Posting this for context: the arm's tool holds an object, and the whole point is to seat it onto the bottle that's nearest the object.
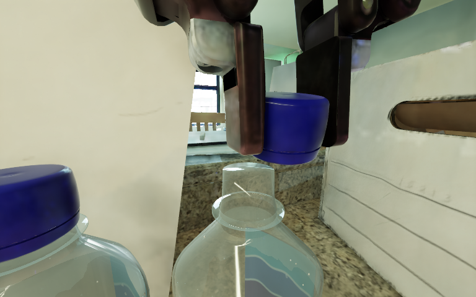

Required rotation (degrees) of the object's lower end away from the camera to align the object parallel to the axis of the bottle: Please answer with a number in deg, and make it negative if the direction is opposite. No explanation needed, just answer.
-11
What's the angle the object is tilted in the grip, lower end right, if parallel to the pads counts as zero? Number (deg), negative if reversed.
0
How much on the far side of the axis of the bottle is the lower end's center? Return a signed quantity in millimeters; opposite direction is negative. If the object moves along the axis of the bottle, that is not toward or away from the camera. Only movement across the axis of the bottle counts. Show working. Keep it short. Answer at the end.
Lower end at (279, 149), bottle at (248, 168)
Gap along the axis ≈ 9.6 mm
Pushed straight on, it lands at (278, 171)
Its miss has a component of 1.7 px closer to the camera
Scale that way ≈ 0.7 px/mm
Offset = 1.7 / 0.7 = 2.4 mm
Answer: -2.4
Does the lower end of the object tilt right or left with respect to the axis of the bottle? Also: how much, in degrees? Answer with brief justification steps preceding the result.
Lower end at (279, 149)
20 mm back along its center line: (286, 99)
If it were straight, that would be at (281, 99)
The difference has a component of 3.2 px right
At about 2.7 px/mm, that's 3.2 / 2.7 = 1.2 mm
Its tail end leans asin(1.2 / 20) = 3° that way, so its lower end points left
Answer: 3° left
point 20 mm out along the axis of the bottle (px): (249, 123)
